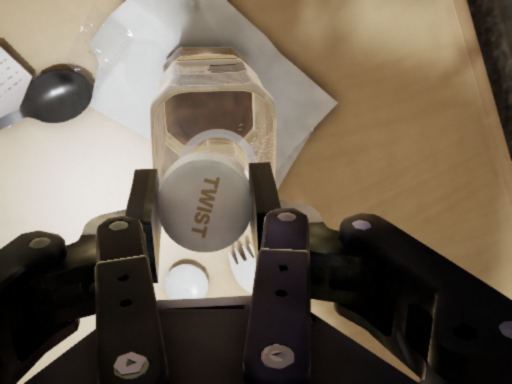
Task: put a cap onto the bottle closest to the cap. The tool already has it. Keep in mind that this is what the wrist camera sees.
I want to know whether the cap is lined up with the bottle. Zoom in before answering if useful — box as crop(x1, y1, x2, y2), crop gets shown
crop(80, 90, 260, 270)
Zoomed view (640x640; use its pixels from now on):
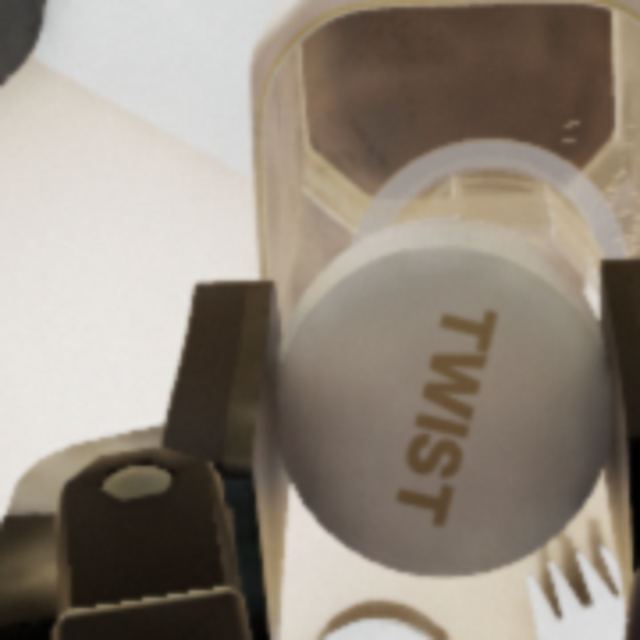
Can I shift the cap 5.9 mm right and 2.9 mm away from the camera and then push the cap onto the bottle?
No. Tilt the cap's back end 14° away from the camera, pivoting on its leading end. Then make that move, and slide it straight on.
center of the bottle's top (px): (498, 333)
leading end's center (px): (443, 382)
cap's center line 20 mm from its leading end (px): (443, 409)
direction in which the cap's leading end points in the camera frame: [-0.09, -0.11, 0.99]
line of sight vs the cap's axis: 7°
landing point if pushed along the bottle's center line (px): (440, 313)
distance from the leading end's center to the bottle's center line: 6.6 mm
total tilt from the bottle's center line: 14°
